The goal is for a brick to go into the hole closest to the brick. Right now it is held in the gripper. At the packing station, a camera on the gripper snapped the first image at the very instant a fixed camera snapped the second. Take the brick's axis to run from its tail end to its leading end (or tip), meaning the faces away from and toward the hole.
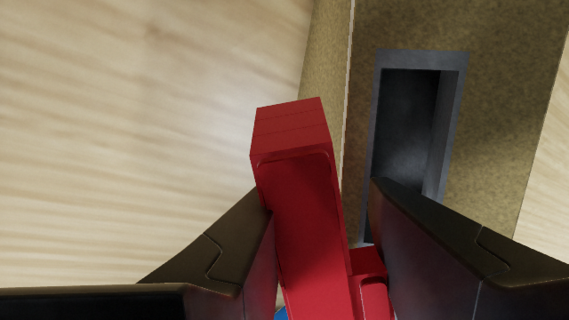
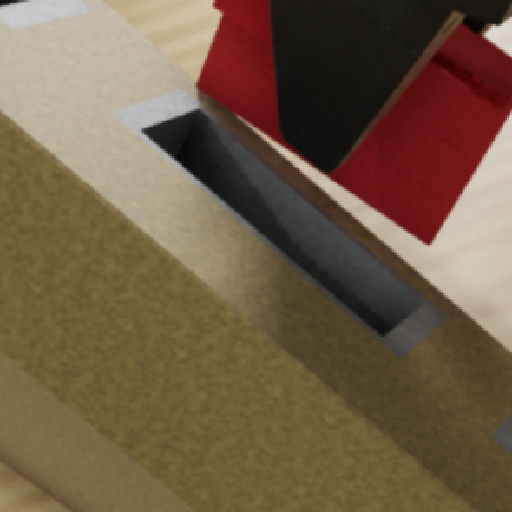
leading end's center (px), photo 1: [304, 186]
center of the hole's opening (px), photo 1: [406, 165]
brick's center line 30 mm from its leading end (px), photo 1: [310, 255]
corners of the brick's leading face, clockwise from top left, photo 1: [256, 107], [319, 96], [344, 253], [290, 261]
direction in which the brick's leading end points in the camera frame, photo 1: [-0.01, -0.42, 0.91]
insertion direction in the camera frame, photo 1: [0.12, -0.41, 0.90]
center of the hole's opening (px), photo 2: [288, 220]
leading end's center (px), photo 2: [330, 149]
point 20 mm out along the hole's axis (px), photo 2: [344, 120]
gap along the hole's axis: 1.7 mm
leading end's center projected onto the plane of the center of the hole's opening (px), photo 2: [325, 157]
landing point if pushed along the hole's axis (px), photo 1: [304, 183]
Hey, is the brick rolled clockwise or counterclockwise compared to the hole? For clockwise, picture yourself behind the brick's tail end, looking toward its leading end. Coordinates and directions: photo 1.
counterclockwise
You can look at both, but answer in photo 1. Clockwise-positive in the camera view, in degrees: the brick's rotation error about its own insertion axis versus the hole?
-11°
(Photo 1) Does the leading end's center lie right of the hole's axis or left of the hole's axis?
left
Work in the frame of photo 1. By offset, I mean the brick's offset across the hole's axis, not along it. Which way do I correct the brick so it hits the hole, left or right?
right
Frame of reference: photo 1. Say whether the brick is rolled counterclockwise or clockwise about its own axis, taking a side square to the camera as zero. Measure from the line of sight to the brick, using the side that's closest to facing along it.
counterclockwise
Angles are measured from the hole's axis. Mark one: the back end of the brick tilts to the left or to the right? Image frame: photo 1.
right
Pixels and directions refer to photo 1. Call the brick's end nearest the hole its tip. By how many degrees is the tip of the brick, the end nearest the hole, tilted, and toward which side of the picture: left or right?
7° to the left
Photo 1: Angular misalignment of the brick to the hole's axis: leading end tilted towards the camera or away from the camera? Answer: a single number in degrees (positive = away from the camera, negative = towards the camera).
-1
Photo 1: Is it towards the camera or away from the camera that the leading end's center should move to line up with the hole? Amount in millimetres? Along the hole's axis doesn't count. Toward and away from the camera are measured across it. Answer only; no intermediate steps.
towards, 4.0 mm
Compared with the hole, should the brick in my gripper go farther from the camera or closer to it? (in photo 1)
It should go closer to the camera.
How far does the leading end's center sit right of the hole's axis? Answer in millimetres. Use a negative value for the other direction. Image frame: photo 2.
0.2
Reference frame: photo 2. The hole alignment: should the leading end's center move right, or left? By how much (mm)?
left, 0.2 mm
